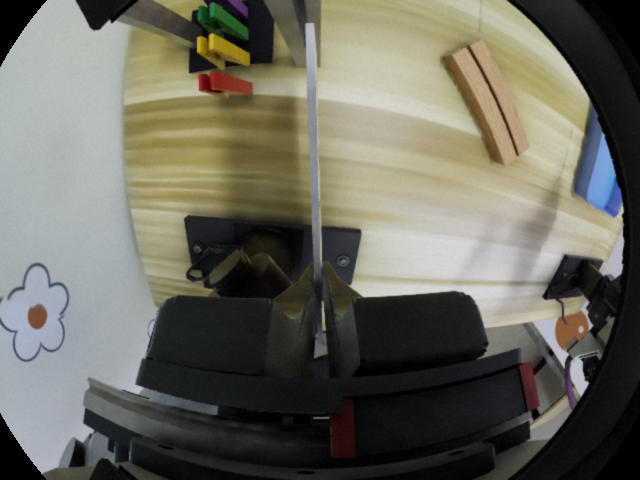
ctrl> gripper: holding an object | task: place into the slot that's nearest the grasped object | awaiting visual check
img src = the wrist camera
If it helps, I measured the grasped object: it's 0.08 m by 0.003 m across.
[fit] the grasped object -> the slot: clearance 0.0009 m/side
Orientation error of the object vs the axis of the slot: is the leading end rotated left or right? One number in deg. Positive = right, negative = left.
0
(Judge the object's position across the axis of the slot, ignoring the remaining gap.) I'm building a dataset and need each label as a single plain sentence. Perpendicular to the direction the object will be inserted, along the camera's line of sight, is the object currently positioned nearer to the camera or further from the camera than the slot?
It is positioned nearer to the camera.
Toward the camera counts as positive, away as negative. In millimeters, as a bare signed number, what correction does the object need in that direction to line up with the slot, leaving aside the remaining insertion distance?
-13.6
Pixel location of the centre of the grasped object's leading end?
(312, 49)
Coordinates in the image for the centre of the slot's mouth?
(304, 29)
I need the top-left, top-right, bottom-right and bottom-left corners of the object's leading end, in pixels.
(305, 22), (314, 22), (317, 63), (312, 63)
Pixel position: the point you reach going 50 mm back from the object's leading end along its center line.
(315, 144)
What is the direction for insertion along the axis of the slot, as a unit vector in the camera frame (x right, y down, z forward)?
[-0.03, -0.88, -0.47]
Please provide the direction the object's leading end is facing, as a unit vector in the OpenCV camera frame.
[-0.02, -0.87, -0.49]
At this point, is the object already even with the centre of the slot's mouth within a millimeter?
No
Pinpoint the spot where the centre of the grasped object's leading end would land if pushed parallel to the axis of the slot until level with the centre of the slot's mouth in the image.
(312, 21)
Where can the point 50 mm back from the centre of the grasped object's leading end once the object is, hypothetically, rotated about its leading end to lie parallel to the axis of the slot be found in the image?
(315, 144)
